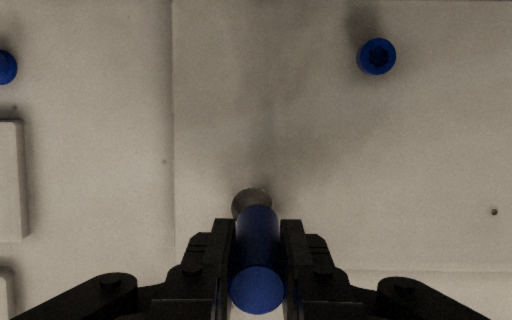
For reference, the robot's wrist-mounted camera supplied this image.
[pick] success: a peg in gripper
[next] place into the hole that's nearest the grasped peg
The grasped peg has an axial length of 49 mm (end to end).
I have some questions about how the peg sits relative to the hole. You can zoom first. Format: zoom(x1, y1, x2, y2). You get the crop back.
zoom(150, 150, 320, 320)
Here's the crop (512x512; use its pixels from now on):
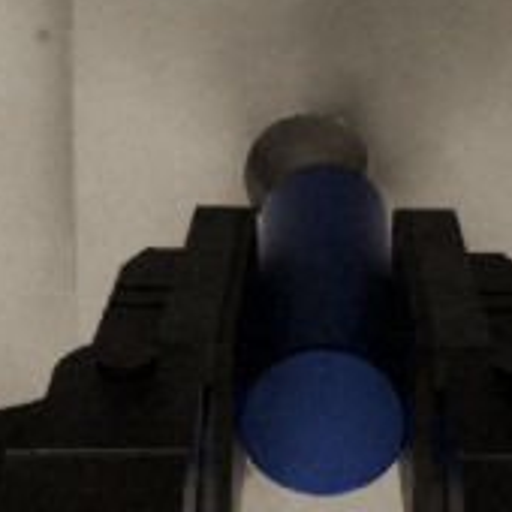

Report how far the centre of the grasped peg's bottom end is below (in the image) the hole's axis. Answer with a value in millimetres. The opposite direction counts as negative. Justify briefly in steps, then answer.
Leading end at (324, 221), hole at (308, 175)
Gap along the axis ≈ 7.8 mm
Pushed straight in, it lands at (324, 205)
Its miss has a component of 29.8 px toward the bottom of the picture
Scale that way ≈ 7.35 px/mm
Offset = 29.8 / 7.35 = 4.1 mm
Final answer: +4.1

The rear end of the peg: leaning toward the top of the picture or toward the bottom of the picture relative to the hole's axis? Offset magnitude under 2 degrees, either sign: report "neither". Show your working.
Leading end at (324, 221)
30 mm back along its center line: (323, 330)
If it were straight, that would be at (323, 299)
The difference has a component of 31.7 px toward the bottom of the picture
At about 9.01 px/mm, that's 31.7 / 9.01 = 3.5 mm
Its rear end leans asin(3.5 / 30) = 7° that way, so its leading end points toward the top of the picture
Final answer: down

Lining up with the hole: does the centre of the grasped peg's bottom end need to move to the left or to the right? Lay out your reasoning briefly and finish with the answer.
Leading end at (324, 221), hole at (308, 175)
Gap along the axis ≈ 7.8 mm
Pushed straight in, it lands at (324, 205)
Its miss has a component of 15.9 px to the right
Scale that way ≈ 7.55 px/mm
Offset = 15.9 / 7.55 = 2.1 mm
Final answer: left

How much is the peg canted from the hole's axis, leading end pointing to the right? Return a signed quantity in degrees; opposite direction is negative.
0

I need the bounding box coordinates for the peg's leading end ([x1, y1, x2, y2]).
[260, 161, 387, 279]

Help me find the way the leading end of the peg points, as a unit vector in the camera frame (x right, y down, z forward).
[0.01, -0.26, 0.97]

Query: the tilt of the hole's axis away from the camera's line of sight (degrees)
14 degrees

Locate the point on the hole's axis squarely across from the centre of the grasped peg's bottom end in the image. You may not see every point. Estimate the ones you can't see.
(307, 190)
